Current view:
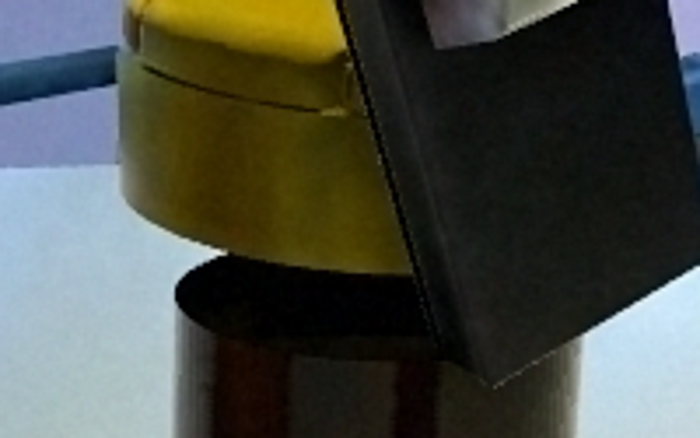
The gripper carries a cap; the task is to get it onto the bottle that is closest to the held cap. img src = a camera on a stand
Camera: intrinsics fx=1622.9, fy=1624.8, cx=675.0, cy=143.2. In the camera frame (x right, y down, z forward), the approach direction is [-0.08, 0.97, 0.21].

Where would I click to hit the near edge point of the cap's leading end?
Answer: x=369, y=273
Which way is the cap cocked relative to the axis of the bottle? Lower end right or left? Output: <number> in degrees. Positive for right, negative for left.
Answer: -2
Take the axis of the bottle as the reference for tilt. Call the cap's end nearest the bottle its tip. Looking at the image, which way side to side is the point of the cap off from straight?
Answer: Left
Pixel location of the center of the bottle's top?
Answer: x=385, y=291
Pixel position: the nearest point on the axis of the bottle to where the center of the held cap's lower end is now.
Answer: x=389, y=204
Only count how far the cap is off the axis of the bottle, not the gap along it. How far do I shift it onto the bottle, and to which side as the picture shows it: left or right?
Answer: 1.2 mm to the right
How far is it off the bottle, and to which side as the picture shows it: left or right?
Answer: 1.2 mm to the left
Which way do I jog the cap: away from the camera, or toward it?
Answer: toward
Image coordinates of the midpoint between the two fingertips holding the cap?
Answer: x=431, y=230
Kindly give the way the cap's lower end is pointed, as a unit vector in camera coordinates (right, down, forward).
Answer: [-0.12, 0.96, 0.26]
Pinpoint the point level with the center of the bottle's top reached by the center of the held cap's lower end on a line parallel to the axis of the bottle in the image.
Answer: x=371, y=274
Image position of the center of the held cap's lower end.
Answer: x=375, y=189
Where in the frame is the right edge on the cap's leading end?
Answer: x=614, y=205
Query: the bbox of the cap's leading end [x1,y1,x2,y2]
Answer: [119, 123, 615, 274]
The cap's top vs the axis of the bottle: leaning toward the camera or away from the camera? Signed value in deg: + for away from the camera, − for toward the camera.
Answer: -3
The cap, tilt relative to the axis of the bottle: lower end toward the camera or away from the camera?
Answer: away
